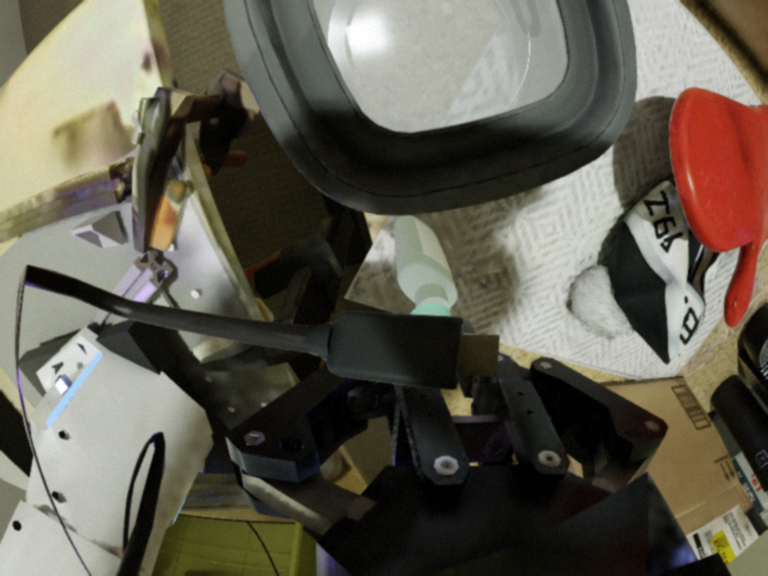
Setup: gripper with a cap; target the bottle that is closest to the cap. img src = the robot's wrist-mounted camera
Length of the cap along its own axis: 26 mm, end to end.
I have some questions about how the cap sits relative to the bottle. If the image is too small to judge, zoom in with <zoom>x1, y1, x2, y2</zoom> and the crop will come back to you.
<zoom>380, 280, 480, 380</zoom>
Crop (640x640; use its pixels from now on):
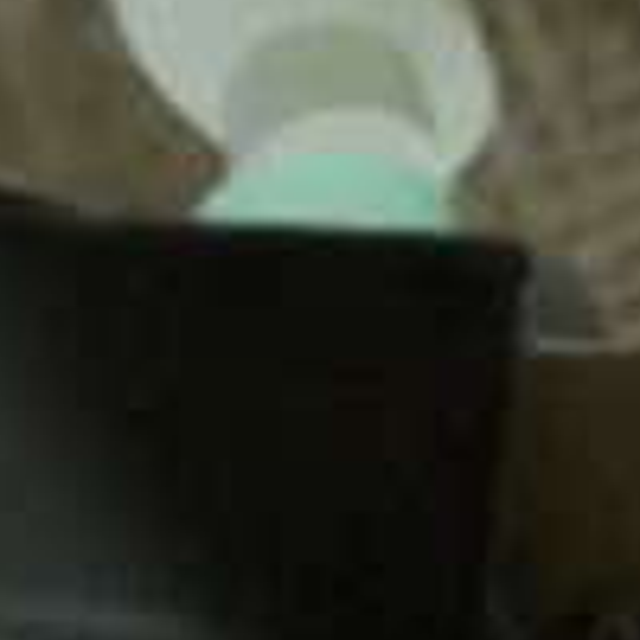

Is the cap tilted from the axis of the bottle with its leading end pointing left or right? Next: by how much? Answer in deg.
1° right

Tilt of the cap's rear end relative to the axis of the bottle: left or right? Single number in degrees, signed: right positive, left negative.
-1

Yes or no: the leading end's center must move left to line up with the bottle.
no

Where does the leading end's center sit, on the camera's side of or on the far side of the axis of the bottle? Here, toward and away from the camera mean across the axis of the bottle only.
far side

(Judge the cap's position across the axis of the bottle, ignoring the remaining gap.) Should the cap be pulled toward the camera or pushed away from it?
pulled
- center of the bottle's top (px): (342, 198)
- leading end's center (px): (320, 255)
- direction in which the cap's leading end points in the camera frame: [-0.01, -0.57, 0.82]
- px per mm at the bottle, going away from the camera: 10.0
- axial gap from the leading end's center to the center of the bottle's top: 4.2 mm
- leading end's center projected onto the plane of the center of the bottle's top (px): (314, 224)
